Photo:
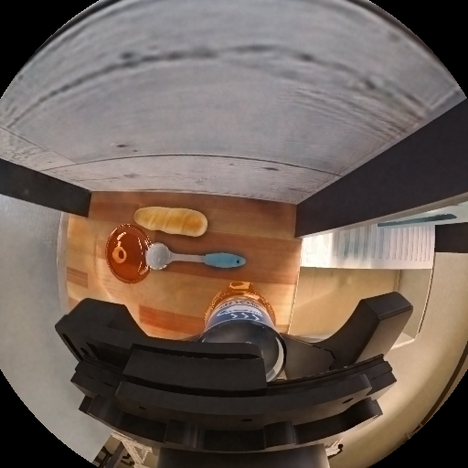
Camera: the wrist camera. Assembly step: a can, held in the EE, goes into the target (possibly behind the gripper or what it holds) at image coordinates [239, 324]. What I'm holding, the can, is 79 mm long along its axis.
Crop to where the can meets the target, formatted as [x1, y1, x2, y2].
[180, 240, 300, 360]
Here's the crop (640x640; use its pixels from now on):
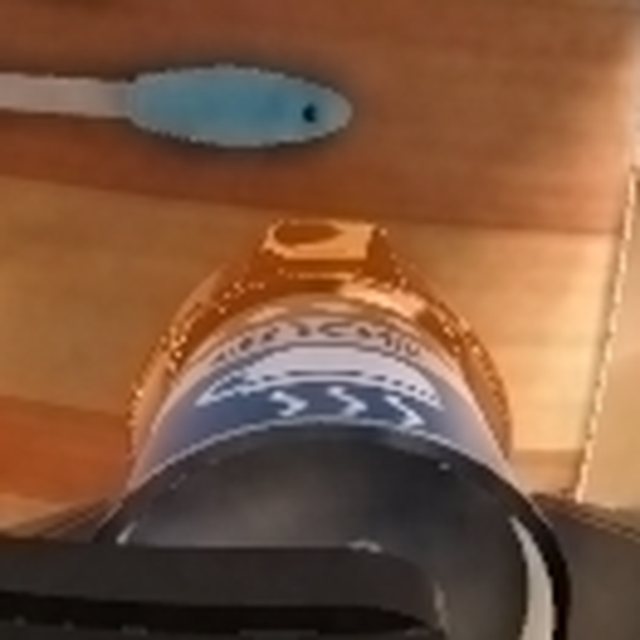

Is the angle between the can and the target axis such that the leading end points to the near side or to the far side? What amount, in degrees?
4° to the far side

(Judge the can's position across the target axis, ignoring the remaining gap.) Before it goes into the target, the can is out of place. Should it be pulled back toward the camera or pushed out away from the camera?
Pushed out

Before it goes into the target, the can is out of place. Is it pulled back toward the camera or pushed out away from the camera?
Pulled back

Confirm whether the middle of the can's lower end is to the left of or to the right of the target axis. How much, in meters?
0.0002 m right
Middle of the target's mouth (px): (318, 450)
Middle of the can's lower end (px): (319, 441)
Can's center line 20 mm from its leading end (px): (320, 479)
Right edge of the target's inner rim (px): (503, 440)
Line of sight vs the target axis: 26°
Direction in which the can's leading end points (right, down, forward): [0.02, 0.11, 0.99]
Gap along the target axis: 0.0083 m
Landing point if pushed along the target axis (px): (318, 425)
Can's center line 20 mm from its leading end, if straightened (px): (320, 486)
